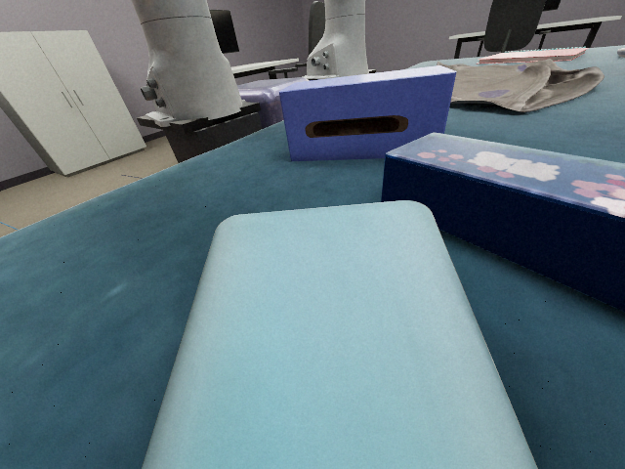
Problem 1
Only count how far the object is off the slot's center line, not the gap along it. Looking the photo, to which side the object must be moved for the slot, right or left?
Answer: Right

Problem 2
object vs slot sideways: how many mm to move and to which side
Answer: 5 mm, right

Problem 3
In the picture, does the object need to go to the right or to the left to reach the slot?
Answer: It needs to go to the right.

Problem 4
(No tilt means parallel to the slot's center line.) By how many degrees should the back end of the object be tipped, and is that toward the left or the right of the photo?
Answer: 11°, toward the left.

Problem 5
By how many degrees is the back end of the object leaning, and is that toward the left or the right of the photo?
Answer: 11°, toward the right.

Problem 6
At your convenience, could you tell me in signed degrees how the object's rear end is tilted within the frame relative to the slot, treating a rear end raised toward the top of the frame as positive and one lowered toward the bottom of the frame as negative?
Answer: -13°

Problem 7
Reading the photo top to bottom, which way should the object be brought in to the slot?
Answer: Toward the bottom

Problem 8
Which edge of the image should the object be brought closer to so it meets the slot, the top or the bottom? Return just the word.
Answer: bottom
